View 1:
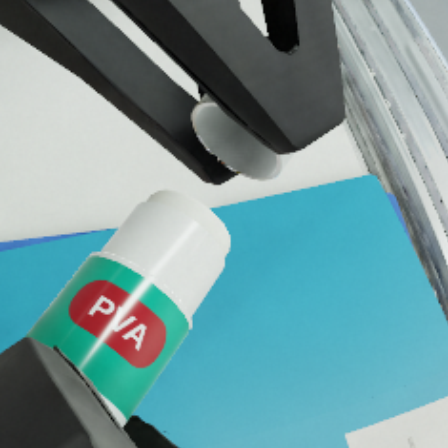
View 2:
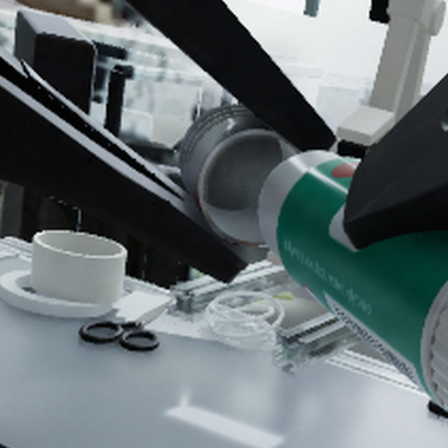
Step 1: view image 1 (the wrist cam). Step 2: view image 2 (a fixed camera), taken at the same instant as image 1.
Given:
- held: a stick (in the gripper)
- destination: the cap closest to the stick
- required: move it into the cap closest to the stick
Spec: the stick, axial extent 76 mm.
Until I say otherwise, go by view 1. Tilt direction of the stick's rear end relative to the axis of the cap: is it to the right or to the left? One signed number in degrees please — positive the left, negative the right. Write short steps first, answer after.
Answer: Leading end at (191, 220)
20 mm back along its center line: (122, 316)
If it were straight, that would be at (115, 315)
The difference has a component of 5.6 px to the right
At about 6.53 px/mm, that's 5.6 / 6.53 = 0.9 mm
Its rear end leans asin(0.9 / 20) = 3° that way, so its leading end points to the left
Final answer: -3
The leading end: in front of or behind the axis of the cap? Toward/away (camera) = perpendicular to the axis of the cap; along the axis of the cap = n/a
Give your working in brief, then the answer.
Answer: View 1: leading end at (191, 220), cap at (235, 142)
View 2: leading end at (306, 206), cap at (256, 189)
Let g be the gap along the axis, d the offset away from view 1's camera, and s the offset to the right in view 1
s ≈ 2.4 mm
In view 1 it looks 14.5 mm out along the axis: 0.87 g + 0.5 d - 0.01 s = 14.5
In view 2 it looks 4.2 mm across the axis (right is positive): -0.88 d + 0.47 s = 4.2
Solving: g = 18.7 mm, d = -3.5 mm
Final answer: in front
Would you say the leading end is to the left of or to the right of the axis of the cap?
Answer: right
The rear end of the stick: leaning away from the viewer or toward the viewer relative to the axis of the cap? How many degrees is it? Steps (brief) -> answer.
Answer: Leading end at (191, 220)
20 mm back along its center line: (122, 316)
If it were straight, that would be at (115, 315)
The difference has a component of 2.1 px toward the viewer
At about 1.22 px/mm, that's 2.1 / 1.22 = 1.7 mm
Its rear end leans asin(1.7 / 20) = 5° that way, so its leading end points away from the viewer
Final answer: 5 deg toward
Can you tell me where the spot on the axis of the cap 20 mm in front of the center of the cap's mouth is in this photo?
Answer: (171, 223)
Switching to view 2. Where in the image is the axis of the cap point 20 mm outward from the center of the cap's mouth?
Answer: (285, 224)
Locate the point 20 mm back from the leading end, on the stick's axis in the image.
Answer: (353, 237)
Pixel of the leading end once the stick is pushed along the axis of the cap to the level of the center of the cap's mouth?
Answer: (277, 174)
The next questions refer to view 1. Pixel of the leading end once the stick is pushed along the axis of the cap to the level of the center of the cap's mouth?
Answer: (251, 142)
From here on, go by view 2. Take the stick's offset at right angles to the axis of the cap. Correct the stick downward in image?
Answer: Yes
